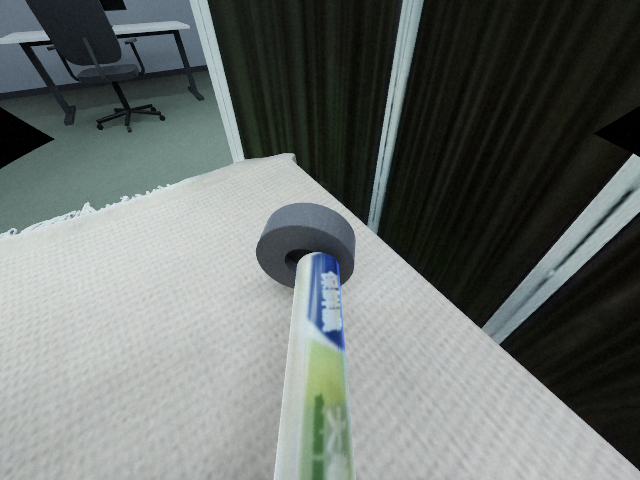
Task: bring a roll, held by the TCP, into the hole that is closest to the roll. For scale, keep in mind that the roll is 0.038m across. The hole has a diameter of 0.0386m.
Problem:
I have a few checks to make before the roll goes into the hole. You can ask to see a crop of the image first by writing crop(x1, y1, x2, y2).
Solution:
crop(220, 220, 460, 460)
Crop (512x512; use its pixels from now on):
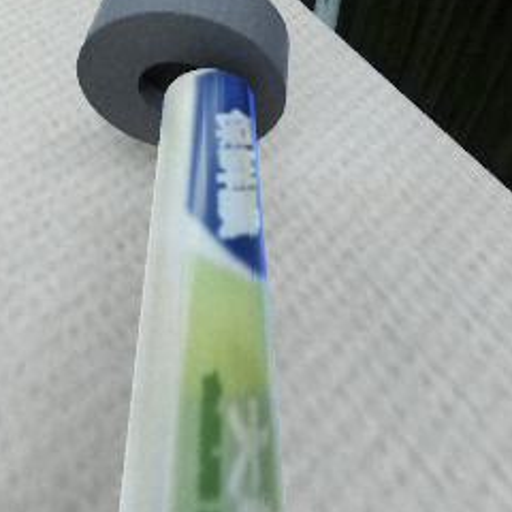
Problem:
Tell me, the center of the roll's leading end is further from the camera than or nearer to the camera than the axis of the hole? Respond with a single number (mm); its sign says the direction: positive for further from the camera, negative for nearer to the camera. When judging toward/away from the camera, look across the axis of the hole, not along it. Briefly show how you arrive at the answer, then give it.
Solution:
Leading end at (208, 100), hole at (179, 91)
Gap along the axis ≈ 9.1 mm
Pushed straight in, it lands at (211, 84)
Its miss has a component of 13.4 px nearer to the camera
Scale that way ≈ 1.46 px/mm
Offset = 13.4 / 1.46 = 9.2 mm
Final answer: -9.2
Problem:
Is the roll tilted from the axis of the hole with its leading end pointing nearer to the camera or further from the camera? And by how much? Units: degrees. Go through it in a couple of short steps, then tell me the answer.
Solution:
If it were straight, the roll would be seen about 51° from end-on
It's seen about 43° from end-on
Its back end leans 51 - 43 = 8° nearer to the camera, so its leading end points further from the camera
Final answer: 8° further
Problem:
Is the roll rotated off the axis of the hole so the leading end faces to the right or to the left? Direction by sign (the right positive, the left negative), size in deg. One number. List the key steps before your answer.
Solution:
Leading end at (208, 100)
50 mm back along its center line: (207, 196)
If it were straight, that would be at (189, 206)
The difference has a component of 15.1 px to the right
At about 2.78 px/mm, that's 15.1 / 2.78 = 5.4 mm
Its back end leans asin(5.4 / 50) = 6° that way, so its leading end points to the left
Final answer: -6
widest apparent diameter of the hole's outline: 86 px
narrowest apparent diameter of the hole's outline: 55 px
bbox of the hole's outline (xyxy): [137, 61, 222, 119]
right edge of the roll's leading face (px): (252, 106)
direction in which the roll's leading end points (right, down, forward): [0.00, -0.60, 0.80]
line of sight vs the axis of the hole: 50°
